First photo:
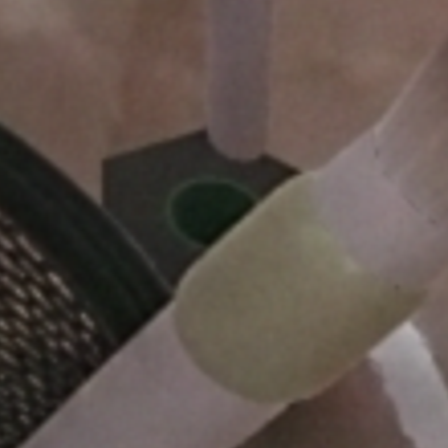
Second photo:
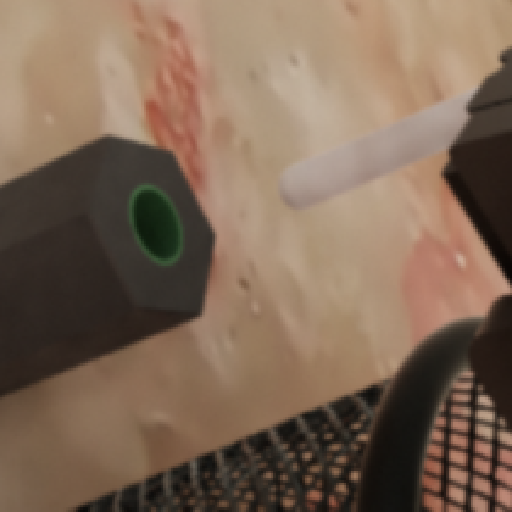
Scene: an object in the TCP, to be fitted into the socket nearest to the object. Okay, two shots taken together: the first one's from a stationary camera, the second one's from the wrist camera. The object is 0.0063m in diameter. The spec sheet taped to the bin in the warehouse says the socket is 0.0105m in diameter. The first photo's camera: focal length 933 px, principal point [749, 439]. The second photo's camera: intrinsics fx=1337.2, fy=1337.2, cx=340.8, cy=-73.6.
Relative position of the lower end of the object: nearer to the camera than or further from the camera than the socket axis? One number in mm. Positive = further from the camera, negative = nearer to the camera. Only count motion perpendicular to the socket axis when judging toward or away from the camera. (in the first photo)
-3.5

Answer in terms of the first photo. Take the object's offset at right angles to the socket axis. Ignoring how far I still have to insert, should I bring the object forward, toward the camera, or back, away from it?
I should bring it back.

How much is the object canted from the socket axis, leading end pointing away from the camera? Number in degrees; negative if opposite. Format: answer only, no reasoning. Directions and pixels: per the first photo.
0

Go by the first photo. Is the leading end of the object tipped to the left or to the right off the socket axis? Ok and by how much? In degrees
0°

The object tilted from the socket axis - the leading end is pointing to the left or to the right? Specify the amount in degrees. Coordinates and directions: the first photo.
0°

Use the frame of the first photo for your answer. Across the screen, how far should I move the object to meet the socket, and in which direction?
2.2 mm to the left

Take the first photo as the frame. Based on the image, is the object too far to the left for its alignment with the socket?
No
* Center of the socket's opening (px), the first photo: [217, 214]
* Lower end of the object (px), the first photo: [239, 148]
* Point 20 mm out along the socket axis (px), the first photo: [217, 116]
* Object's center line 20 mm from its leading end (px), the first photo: [241, 22]
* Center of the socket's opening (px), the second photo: [156, 224]
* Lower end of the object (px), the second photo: [282, 194]
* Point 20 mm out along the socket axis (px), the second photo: [269, 174]
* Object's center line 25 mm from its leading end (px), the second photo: [436, 129]
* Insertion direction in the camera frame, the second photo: [-0.83, 0.42, 0.37]
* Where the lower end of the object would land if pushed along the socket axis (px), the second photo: [174, 241]
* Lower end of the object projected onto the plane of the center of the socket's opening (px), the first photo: [236, 239]

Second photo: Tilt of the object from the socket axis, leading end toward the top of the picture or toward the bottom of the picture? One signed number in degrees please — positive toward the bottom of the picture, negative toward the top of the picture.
0

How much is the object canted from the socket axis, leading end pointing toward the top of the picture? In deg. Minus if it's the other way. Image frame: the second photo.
0

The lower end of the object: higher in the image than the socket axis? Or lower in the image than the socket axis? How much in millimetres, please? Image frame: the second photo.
Lower, 3.2 mm

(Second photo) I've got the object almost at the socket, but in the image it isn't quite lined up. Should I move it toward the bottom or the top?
top
